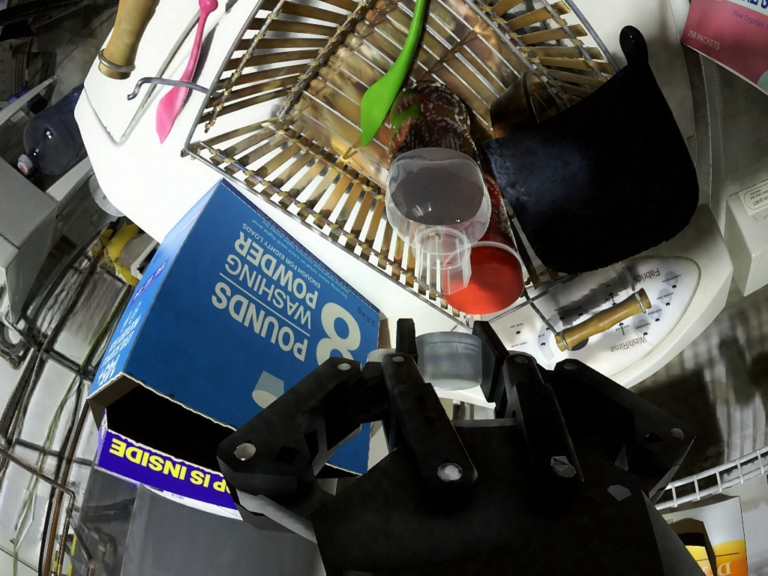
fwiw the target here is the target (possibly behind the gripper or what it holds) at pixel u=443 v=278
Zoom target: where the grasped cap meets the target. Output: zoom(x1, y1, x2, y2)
zoom(330, 220, 520, 410)
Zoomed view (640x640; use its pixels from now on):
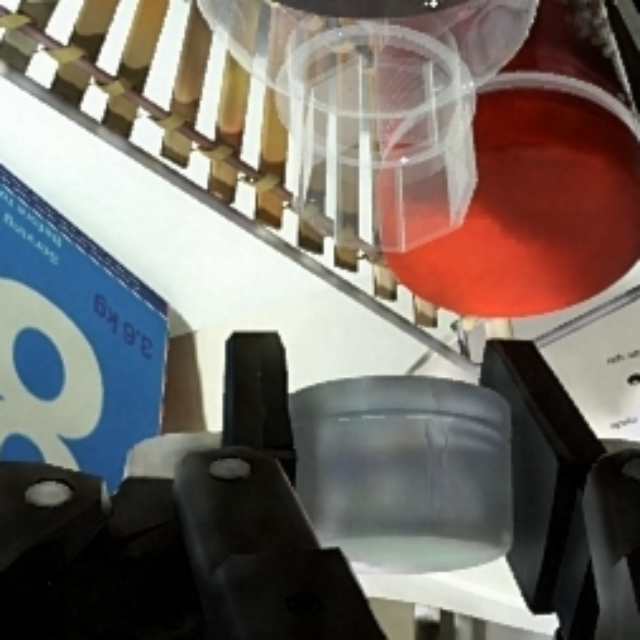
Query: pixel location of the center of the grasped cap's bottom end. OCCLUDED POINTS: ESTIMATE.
[391, 412]
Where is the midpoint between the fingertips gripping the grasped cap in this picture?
[375, 391]
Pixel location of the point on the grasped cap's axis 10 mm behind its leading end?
[392, 486]
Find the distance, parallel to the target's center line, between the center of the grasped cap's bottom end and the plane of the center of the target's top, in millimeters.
31.3 mm
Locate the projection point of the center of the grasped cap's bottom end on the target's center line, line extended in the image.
[388, 383]
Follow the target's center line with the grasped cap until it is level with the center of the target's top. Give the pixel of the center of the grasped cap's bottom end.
[386, 228]
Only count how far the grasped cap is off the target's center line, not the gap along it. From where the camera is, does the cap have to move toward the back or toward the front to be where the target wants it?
front
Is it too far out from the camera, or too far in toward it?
Too far out from the camera, 7.1 mm.
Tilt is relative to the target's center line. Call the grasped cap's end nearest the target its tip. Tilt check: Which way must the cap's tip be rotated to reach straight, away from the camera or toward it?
The tip must be rotated 14° away from the camera.
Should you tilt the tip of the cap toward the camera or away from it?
away
